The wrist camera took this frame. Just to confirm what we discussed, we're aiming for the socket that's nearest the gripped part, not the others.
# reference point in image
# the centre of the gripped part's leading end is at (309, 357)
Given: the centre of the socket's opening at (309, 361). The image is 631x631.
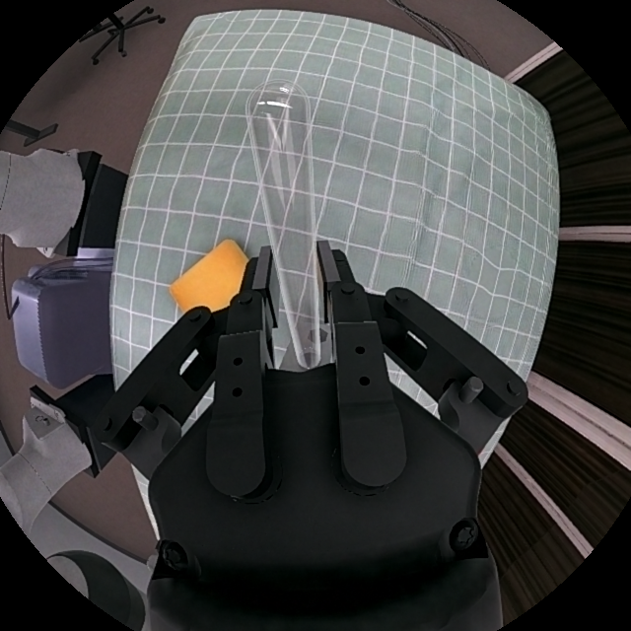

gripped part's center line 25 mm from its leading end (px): (307, 345)
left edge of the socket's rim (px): (297, 363)
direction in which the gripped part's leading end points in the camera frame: [0.03, 0.54, 0.84]
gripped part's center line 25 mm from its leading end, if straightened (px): (306, 339)
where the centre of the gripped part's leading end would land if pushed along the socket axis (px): (309, 363)
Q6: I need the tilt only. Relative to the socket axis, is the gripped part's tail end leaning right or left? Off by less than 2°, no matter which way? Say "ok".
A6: ok
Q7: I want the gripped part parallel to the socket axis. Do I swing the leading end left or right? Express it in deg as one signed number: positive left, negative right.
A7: -0.2
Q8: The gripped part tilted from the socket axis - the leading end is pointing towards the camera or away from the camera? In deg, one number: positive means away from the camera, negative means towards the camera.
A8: 12.5
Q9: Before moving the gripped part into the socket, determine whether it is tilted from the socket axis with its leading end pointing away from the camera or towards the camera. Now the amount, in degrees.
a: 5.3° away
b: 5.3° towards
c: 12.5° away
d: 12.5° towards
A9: c
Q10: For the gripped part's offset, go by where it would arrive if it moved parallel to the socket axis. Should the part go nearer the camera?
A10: No
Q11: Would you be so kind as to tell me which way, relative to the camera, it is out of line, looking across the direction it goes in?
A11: Toward the camera
